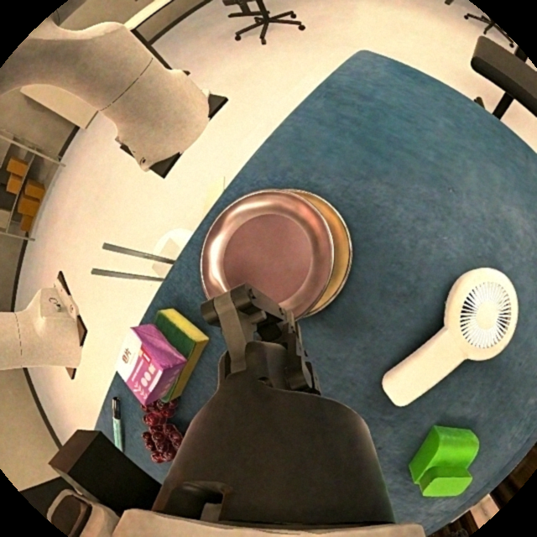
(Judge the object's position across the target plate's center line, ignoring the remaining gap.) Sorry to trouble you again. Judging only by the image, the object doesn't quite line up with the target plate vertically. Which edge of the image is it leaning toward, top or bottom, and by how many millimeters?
Bottom, 7.8 mm

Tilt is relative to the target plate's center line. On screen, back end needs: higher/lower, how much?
Lower, 3°

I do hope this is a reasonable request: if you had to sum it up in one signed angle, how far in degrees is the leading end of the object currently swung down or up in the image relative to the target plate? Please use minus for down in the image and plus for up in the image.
-3°

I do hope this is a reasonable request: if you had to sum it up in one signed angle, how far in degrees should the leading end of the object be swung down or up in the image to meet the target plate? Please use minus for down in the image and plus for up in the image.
+3°

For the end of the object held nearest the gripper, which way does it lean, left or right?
left

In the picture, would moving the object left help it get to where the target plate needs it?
No

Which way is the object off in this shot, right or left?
It's off to the left.
